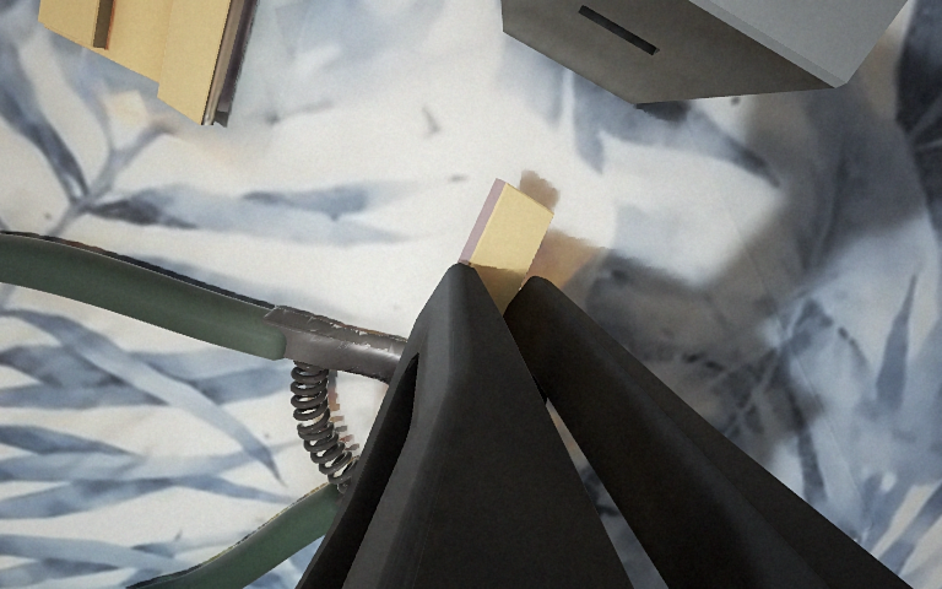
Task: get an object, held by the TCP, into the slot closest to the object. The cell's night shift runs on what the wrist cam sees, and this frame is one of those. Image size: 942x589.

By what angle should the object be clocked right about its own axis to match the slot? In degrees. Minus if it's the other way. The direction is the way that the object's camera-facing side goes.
-24

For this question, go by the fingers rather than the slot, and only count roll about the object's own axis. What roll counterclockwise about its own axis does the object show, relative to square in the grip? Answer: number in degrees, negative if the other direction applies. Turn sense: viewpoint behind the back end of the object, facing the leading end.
-9

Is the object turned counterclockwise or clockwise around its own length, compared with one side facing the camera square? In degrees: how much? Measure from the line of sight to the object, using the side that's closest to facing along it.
30° clockwise

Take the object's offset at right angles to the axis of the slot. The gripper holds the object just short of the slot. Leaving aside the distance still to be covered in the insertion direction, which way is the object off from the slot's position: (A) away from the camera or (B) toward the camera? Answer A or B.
A

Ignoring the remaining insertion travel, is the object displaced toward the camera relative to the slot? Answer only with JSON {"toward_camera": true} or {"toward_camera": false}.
{"toward_camera": false}

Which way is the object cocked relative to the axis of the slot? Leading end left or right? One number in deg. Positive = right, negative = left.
-4

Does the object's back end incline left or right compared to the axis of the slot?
right

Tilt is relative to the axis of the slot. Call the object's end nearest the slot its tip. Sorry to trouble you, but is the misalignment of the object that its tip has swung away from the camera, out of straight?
Yes
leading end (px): [528, 192]
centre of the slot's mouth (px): [619, 31]
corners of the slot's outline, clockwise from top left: [582, 4], [663, 51], [652, 55], [577, 12]
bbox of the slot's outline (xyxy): [577, 4, 663, 55]
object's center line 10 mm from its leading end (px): [500, 252]
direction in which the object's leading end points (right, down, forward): [0.41, -0.89, -0.20]
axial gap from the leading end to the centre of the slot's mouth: 22.9 mm
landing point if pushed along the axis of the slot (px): [611, 40]
